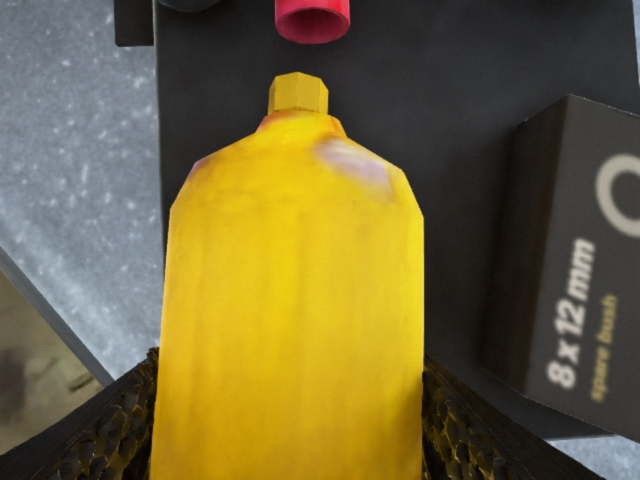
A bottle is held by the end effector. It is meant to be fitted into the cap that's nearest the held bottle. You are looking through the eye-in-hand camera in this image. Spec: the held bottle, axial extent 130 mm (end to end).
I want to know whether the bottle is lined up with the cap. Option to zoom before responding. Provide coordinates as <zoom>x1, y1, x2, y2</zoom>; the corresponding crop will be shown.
<zoom>80, 0, 420, 340</zoom>
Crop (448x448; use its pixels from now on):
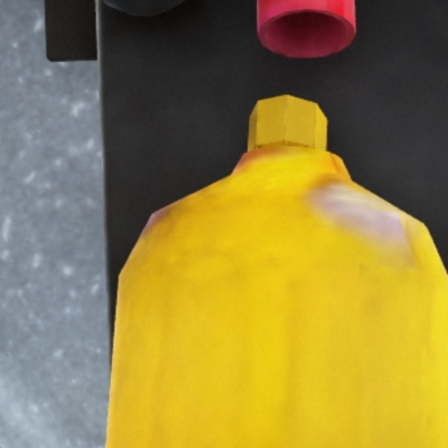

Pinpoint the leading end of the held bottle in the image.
(288, 118)

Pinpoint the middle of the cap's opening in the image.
(306, 35)

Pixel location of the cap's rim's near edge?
(307, 11)

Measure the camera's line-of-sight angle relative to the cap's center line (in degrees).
63°

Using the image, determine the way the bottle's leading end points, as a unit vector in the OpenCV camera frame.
[0.04, -0.99, 0.16]

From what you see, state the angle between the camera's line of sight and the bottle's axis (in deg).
59°

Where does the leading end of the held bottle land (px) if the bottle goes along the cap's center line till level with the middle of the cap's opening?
(287, 27)

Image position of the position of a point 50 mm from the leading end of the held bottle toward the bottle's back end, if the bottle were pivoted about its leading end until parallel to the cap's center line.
(290, 367)

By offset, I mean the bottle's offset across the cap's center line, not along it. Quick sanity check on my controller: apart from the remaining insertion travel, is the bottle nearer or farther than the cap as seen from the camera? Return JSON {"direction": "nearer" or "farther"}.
{"direction": "nearer"}

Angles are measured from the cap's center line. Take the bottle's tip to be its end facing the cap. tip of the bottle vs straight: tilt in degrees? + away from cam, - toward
+12°

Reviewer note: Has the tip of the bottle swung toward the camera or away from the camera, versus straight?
The tip has swung 12° away from the camera.

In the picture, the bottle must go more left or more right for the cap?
More right

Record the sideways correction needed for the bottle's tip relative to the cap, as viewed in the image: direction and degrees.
Left, 3°

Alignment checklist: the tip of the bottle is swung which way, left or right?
right
